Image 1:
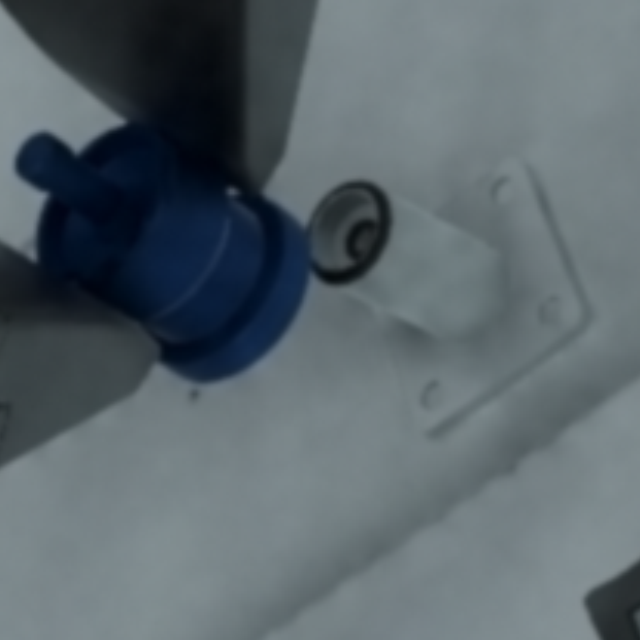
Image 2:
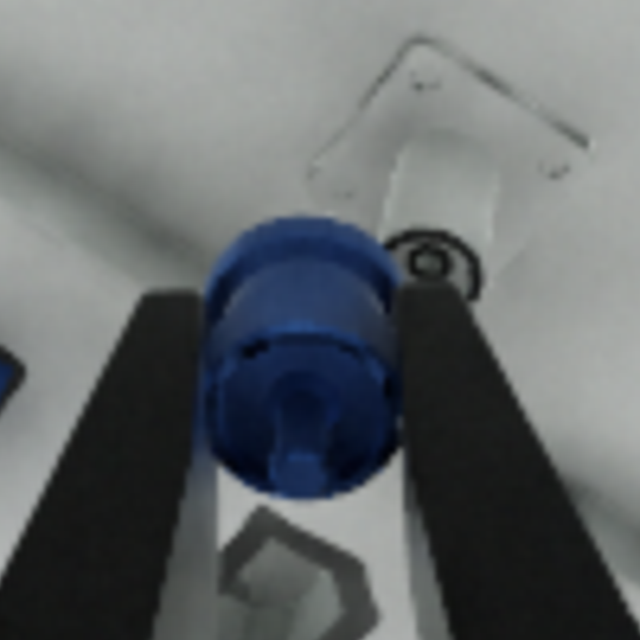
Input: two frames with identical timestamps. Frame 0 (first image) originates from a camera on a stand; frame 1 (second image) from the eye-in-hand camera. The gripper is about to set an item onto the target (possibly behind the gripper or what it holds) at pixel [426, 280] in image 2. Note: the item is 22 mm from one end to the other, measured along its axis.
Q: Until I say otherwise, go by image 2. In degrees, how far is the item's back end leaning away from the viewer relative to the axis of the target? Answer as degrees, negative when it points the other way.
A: -6
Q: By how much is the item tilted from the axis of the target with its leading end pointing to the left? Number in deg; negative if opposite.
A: 7
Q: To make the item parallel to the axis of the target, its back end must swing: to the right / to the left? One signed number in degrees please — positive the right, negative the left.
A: -7
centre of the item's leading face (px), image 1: [238, 297]
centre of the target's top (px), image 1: [343, 230]
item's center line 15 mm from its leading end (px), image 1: [103, 202]
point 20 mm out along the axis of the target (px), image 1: [162, 139]
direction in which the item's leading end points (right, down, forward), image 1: [0.62, 0.46, 0.64]
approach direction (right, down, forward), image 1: [0.65, 0.31, 0.69]
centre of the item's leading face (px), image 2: [306, 304]
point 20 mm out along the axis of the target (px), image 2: [394, 443]
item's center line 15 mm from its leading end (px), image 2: [303, 415]
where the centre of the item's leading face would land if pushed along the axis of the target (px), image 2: [318, 262]
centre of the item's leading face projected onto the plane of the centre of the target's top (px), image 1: [288, 319]
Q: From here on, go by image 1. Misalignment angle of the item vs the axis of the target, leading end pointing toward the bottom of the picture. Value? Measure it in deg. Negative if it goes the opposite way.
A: 8
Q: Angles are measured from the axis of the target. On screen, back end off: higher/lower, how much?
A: Higher, 8°
